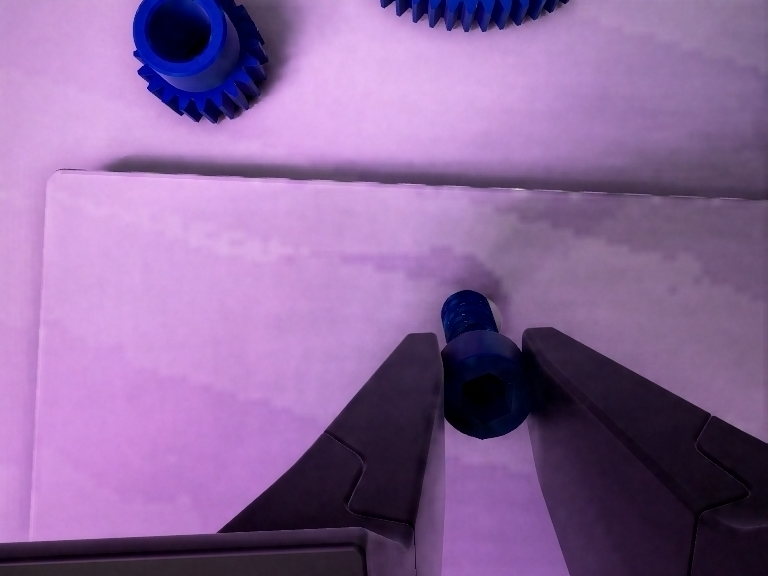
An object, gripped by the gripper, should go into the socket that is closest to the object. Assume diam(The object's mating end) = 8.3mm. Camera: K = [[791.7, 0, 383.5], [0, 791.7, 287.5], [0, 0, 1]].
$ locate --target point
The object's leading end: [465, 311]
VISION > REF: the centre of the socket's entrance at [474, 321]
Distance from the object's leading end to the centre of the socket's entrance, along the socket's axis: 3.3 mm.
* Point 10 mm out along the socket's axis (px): [479, 324]
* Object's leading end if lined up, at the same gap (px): [475, 322]
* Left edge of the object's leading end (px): [440, 312]
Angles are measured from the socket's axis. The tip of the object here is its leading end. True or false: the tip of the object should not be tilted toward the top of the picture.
True
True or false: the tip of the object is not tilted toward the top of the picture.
False
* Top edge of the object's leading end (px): [466, 288]
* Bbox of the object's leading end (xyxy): [440, 288, 490, 334]
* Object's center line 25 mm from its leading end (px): [482, 384]
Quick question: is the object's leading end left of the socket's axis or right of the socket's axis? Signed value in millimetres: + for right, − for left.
-1.6
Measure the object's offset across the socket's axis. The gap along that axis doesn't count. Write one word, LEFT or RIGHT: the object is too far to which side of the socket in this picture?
LEFT
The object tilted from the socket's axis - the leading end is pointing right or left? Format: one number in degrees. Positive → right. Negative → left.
-1.6
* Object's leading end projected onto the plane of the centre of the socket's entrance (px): [464, 311]
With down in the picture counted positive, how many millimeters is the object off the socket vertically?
-1.8 mm
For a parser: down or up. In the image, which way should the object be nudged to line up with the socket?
down
